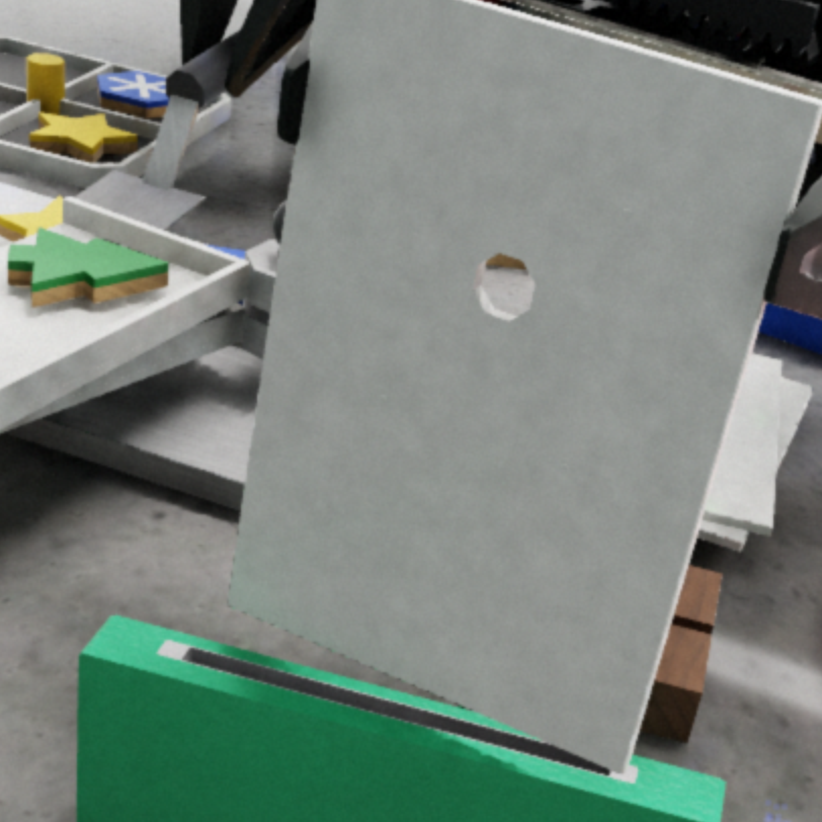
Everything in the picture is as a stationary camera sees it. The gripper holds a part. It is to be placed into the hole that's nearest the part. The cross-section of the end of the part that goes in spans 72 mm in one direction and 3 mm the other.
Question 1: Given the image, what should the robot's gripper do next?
Tilt the part's upper end 2.5° left and 6.2° closer to the camera, pivoting on its lower end. Twist it 12.2° counterclockwise, as seen from its upper end. Move the part 3 mm left and 1 mm farther from the camera. Then guide it straight in.
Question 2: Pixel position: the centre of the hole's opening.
[396, 710]
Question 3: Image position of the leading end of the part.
[420, 683]
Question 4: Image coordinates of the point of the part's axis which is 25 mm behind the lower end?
[450, 548]
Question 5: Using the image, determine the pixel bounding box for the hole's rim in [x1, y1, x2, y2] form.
[180, 646, 613, 776]
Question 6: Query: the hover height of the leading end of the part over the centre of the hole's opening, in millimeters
7
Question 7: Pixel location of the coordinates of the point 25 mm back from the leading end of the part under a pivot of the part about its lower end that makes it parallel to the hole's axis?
[441, 556]
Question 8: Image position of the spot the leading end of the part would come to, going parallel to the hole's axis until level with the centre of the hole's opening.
[415, 717]
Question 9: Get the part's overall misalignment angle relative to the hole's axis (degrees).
6.7
